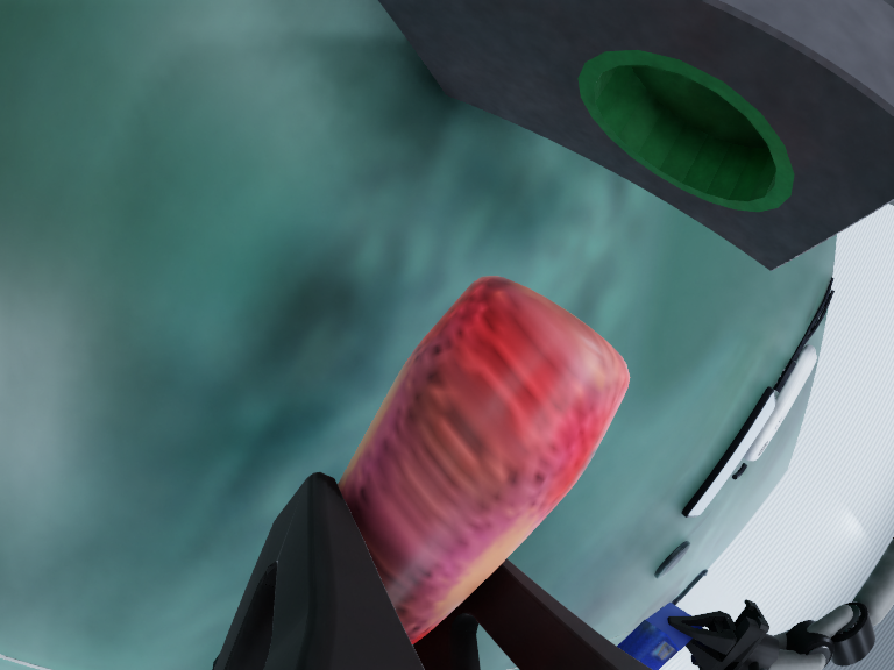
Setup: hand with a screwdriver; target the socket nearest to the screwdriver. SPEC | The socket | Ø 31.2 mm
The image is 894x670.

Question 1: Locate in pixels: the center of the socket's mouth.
(682, 138)
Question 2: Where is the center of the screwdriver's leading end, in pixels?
(559, 320)
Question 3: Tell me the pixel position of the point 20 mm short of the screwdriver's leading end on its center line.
(480, 436)
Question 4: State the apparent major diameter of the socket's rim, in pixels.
206
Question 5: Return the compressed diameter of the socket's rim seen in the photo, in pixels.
95
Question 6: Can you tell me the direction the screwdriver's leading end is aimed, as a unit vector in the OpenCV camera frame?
[0.56, -0.83, -0.02]
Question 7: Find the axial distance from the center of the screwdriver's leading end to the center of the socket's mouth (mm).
34.3
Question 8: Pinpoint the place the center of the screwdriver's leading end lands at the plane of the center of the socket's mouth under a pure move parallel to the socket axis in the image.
(672, 131)
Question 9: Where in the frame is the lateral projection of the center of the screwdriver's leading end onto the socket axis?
(570, 327)
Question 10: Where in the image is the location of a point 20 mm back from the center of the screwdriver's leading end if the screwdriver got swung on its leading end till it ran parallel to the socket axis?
(483, 433)
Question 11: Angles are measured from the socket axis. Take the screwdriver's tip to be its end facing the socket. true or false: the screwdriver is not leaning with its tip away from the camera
false
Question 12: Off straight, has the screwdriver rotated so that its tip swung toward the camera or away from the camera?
Away from the camera
